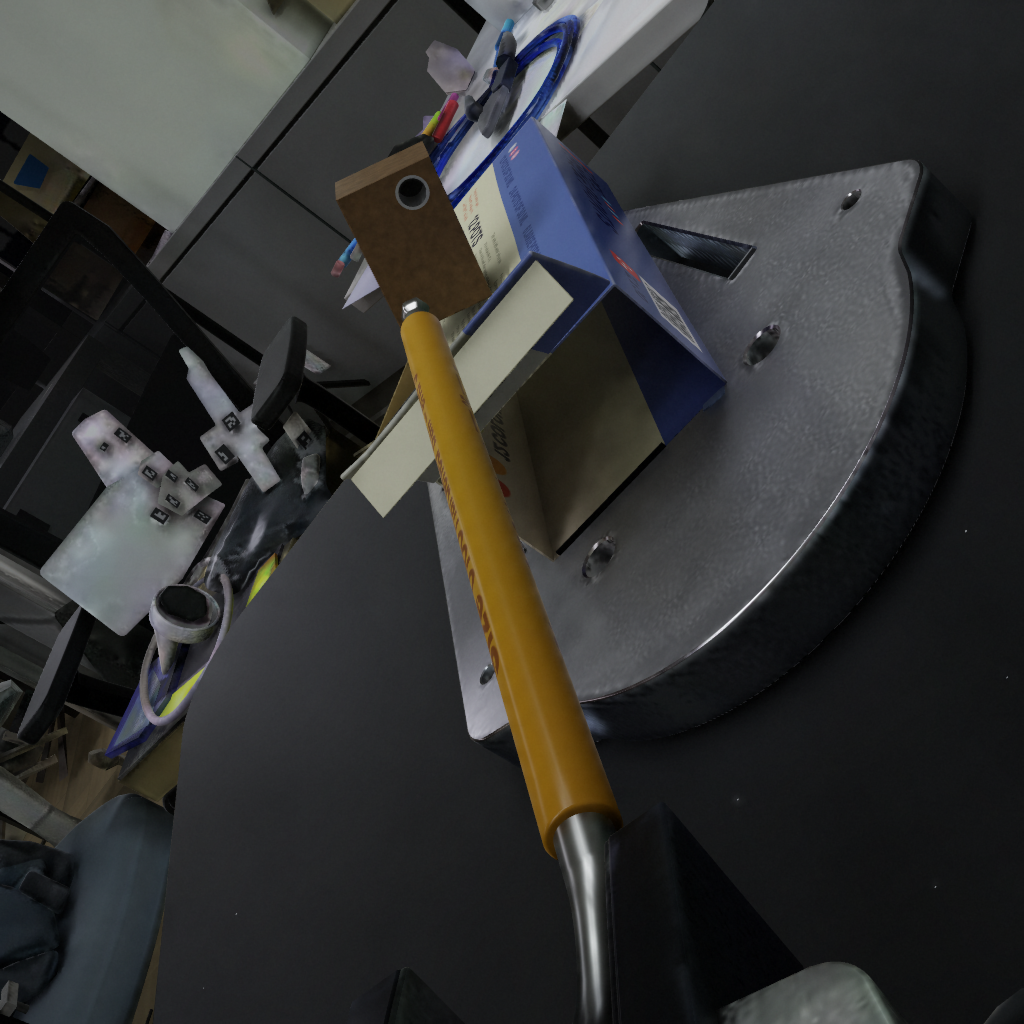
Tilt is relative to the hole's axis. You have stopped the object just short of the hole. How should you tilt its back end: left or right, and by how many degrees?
Left, 2°
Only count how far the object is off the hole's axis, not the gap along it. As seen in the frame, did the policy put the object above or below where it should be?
Above
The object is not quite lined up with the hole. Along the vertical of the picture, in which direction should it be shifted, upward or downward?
Downward
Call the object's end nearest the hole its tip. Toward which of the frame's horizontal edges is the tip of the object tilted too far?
Toward the top edge
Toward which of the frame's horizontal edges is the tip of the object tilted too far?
Toward the top edge
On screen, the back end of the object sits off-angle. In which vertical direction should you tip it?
Up
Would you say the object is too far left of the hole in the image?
Yes
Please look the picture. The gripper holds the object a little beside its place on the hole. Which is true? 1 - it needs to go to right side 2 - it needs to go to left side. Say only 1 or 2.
1
